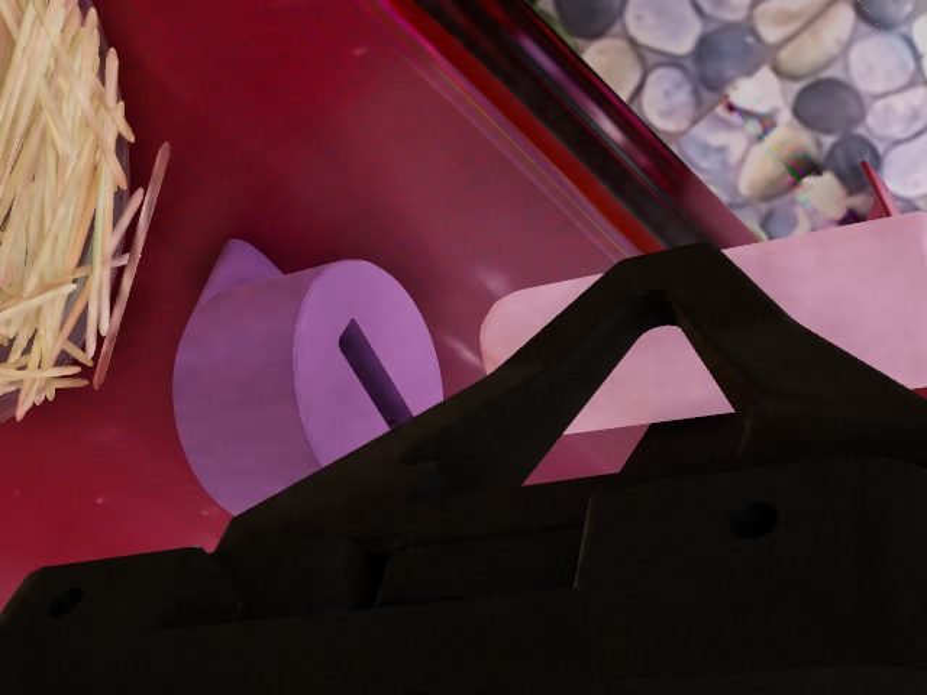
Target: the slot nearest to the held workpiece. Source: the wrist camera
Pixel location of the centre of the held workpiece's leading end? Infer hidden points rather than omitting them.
[492, 372]
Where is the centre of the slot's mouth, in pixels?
[377, 382]
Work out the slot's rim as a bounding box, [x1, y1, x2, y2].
[336, 316, 415, 447]
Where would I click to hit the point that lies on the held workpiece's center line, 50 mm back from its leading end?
[816, 319]
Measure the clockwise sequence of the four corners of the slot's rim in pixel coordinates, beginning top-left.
[352, 316], [415, 418], [401, 447], [336, 343]
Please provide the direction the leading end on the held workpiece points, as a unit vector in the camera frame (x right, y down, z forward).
[-0.89, 0.16, 0.44]
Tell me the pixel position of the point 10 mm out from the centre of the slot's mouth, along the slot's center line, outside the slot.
[424, 374]
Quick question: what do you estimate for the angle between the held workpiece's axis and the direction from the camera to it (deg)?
66 deg
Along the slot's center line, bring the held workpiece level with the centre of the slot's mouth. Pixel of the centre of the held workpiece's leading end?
[354, 396]
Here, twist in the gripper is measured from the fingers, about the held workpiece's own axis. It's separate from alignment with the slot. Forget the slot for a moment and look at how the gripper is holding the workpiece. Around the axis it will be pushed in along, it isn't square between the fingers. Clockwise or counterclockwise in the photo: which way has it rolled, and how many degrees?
clockwise, 7 degrees
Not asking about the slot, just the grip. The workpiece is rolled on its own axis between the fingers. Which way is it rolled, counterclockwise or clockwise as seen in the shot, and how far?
Clockwise, 7°
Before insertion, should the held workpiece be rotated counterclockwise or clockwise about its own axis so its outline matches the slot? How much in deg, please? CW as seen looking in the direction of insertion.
counterclockwise, 7 deg
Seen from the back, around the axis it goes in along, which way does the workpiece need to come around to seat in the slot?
Counterclockwise
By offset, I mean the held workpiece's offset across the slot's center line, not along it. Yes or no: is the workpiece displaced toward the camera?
Yes
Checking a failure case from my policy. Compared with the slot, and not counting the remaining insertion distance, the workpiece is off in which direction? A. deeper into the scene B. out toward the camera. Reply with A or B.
B
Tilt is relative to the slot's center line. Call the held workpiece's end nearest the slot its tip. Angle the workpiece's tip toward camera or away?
away
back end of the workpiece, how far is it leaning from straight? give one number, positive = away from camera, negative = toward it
+4°
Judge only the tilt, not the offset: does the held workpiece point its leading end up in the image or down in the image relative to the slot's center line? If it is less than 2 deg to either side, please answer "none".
none
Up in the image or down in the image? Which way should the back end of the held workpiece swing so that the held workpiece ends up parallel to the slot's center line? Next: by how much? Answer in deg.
up, 1 deg
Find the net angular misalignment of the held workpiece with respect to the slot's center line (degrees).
4 deg
